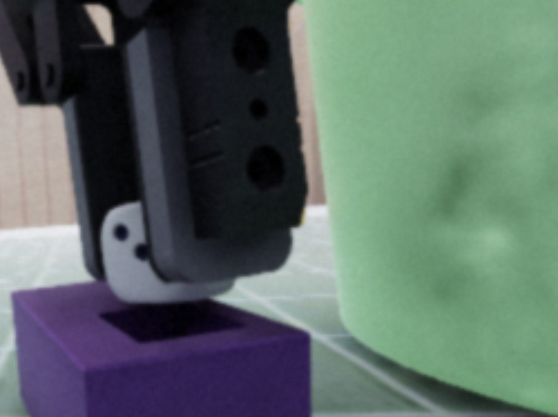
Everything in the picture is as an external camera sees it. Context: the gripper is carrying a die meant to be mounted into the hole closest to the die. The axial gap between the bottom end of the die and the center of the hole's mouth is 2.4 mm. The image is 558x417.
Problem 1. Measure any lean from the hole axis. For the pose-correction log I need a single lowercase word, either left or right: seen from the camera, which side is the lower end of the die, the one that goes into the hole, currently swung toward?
right
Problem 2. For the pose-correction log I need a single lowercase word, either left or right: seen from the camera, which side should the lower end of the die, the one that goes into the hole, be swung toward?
left
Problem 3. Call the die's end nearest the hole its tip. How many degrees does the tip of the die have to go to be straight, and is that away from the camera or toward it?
7°, away from the camera
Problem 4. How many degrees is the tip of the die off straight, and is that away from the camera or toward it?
7°, toward the camera
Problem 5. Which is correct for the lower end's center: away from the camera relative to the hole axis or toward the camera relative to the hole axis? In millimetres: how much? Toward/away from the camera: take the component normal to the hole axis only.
away, 6.3 mm
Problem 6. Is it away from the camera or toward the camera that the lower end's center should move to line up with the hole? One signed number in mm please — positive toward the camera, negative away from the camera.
+6.3
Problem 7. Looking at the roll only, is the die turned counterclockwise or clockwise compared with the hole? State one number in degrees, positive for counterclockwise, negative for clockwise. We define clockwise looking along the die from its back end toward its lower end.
+31
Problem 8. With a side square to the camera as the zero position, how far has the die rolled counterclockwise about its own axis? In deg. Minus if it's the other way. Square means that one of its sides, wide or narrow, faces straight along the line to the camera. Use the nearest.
-30
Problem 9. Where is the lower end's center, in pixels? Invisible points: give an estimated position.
(175, 296)
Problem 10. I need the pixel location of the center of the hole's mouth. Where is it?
(165, 319)
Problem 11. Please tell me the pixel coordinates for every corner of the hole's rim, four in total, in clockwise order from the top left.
(95, 314), (184, 301), (250, 326), (140, 343)
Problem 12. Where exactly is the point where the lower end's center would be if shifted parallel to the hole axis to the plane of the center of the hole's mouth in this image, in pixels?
(175, 309)
